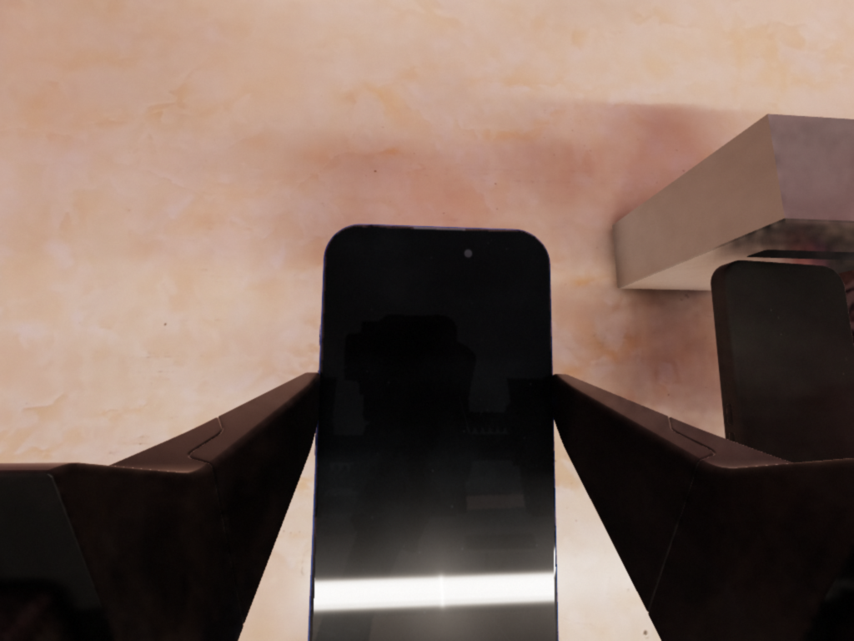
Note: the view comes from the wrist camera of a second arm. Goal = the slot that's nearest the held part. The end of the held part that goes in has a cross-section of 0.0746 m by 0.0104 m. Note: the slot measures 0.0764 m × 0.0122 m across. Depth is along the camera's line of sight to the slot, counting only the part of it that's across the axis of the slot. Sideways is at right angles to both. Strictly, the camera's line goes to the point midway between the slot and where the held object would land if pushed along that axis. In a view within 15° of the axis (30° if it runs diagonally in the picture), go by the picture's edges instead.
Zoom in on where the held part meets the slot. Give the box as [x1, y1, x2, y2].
[564, 160, 854, 450]
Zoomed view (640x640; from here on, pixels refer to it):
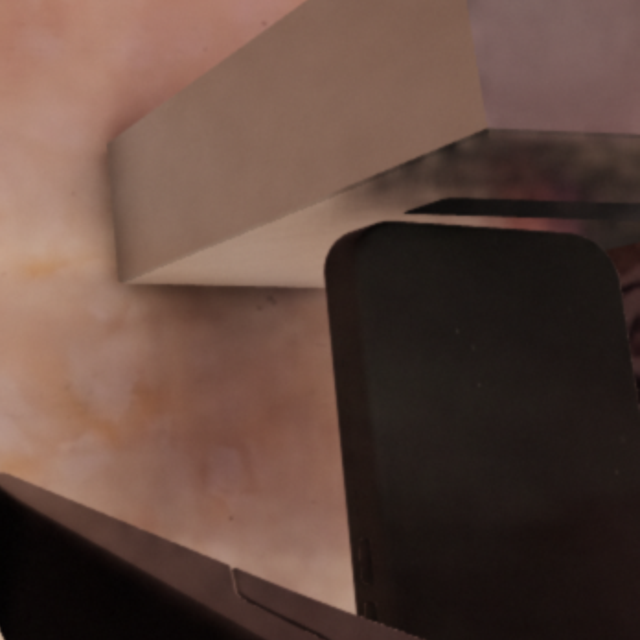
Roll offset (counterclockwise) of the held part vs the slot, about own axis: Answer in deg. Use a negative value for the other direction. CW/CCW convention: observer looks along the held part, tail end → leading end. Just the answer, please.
-2
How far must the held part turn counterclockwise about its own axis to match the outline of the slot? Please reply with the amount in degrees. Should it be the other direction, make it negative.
2
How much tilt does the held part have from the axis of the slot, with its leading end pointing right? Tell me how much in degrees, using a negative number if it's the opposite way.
1
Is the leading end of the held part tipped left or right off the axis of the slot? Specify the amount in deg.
right, 1°
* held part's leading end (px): (465, 230)
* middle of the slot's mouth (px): (560, 210)
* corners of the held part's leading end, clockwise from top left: (339, 229), (377, 217), (593, 231), (547, 243)
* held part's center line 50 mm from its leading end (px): (489, 426)
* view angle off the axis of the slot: 77°
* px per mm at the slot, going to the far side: 0.9
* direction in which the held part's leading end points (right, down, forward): [0.03, -0.99, 0.15]
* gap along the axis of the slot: 5 mm
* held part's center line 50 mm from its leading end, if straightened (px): (496, 426)
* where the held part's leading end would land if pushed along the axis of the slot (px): (462, 212)
